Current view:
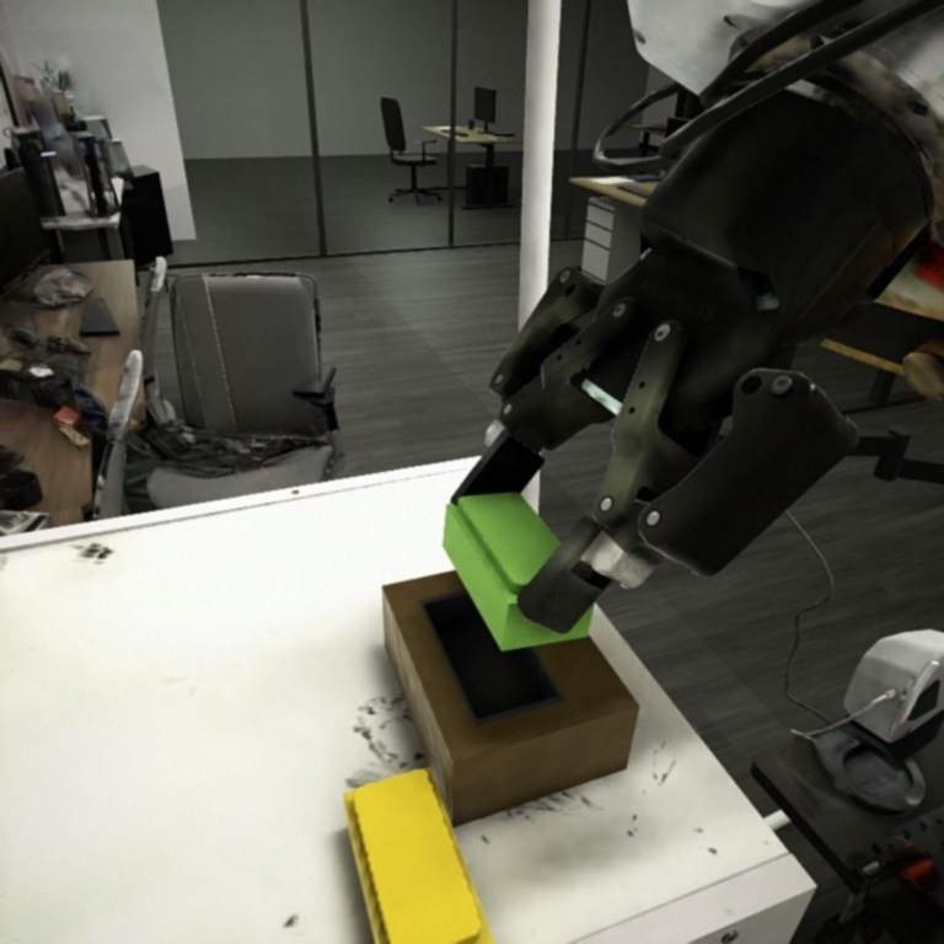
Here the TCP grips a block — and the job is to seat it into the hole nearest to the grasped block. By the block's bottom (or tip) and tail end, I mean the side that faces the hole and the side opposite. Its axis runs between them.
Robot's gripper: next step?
Swing the block's tail end 4° to the left and 5° nearer to the camera, pivoting on its bottom. Move the block 7.5 mm to the left and 4.1 mm further from the camera. Then slide it straight in.
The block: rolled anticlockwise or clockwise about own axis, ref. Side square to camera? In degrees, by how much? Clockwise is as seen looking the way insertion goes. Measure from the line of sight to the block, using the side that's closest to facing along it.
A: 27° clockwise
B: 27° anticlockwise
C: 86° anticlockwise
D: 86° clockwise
B
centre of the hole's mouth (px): [486, 646]
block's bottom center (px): [509, 587]
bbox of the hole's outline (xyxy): [423, 588, 558, 719]
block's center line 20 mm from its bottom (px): [515, 542]
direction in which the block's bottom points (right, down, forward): [-0.10, 0.89, 0.45]
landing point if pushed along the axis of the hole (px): [504, 655]
